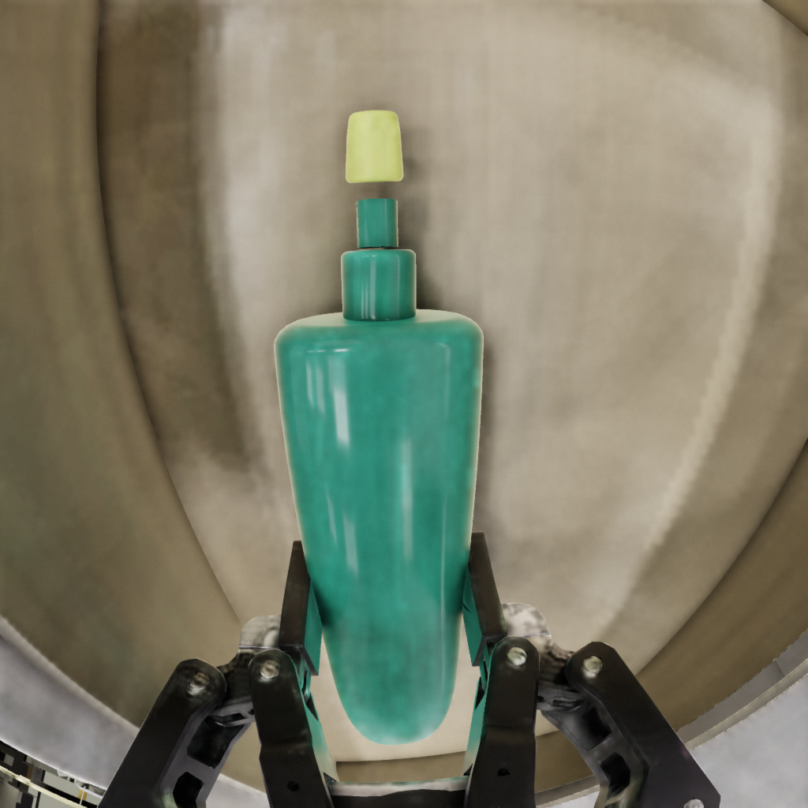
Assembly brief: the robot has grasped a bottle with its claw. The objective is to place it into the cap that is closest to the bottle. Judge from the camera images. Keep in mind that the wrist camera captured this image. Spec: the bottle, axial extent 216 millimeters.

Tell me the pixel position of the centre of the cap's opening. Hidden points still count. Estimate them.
(374, 181)

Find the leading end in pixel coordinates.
(376, 201)

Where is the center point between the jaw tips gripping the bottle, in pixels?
(388, 550)

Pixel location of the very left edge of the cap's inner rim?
(351, 182)

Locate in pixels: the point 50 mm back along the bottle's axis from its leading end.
(383, 420)

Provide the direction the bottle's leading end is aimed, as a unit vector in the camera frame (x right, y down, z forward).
[-0.02, -0.94, -0.35]

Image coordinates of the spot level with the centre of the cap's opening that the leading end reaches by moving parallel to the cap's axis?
(376, 181)

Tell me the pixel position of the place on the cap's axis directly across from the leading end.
(375, 201)

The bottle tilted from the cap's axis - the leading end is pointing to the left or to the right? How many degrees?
0 deg

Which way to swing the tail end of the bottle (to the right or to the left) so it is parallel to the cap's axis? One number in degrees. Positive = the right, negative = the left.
0

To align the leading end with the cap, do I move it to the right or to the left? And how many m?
left, 0.0003 m

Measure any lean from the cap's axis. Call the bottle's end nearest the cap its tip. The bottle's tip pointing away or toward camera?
away

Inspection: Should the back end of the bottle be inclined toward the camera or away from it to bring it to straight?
The back end should be inclined 11° away from the camera.

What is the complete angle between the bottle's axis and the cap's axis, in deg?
11 deg

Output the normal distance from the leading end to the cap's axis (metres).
0.0018 m
